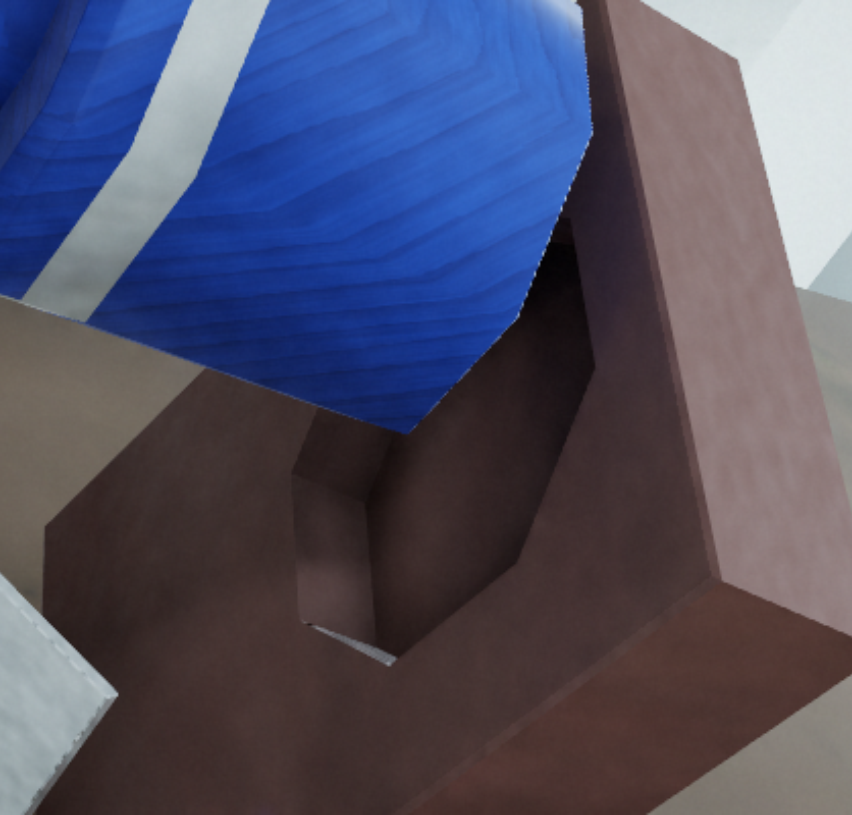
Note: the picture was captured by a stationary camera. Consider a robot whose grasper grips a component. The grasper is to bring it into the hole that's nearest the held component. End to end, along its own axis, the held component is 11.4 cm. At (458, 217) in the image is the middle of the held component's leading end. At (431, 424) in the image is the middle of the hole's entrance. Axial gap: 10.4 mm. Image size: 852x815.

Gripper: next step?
Swing the component's rear end 7° closer to the camera, pivoting on its leading end. Move the component 26.5 mm down in the image and 1.1 mm farther from the camera. Then push it straight in.
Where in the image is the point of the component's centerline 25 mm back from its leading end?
(292, 138)
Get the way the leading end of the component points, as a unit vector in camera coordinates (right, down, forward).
[0.81, 0.36, 0.45]
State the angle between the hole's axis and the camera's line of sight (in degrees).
59
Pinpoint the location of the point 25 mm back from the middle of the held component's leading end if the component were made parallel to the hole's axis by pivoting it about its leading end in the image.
(302, 138)
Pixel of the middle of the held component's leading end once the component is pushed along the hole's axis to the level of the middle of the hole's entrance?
(518, 247)
